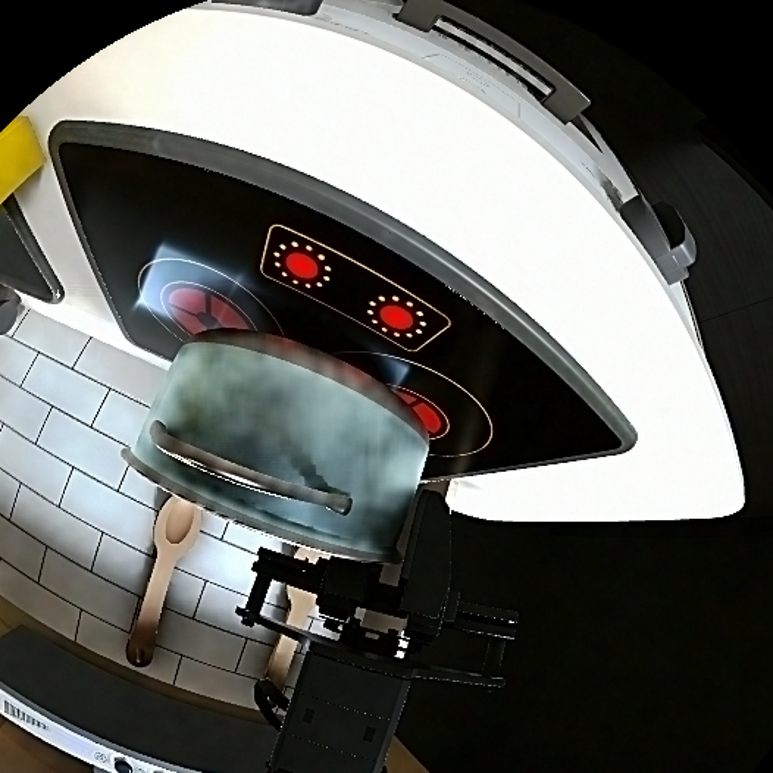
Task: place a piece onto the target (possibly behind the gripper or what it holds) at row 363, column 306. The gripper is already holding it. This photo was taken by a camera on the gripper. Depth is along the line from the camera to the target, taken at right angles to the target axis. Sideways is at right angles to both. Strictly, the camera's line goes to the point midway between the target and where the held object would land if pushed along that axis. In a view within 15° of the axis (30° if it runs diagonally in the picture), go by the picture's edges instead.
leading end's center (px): (309, 387)
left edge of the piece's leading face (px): (203, 344)
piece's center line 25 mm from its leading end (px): (286, 442)
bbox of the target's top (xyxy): [54, 140, 626, 479]
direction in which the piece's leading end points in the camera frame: [0.36, -0.93, 0.08]
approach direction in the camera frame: [0.34, -0.91, 0.24]
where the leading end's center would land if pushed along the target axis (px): (328, 349)
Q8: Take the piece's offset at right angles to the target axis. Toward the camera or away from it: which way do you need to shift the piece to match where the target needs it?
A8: Away
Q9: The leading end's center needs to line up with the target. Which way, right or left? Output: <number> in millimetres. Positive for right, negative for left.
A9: -6.4
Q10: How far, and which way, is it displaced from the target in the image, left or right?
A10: 6.4 mm right
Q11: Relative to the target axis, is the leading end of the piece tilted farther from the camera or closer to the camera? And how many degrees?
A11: 9 deg closer
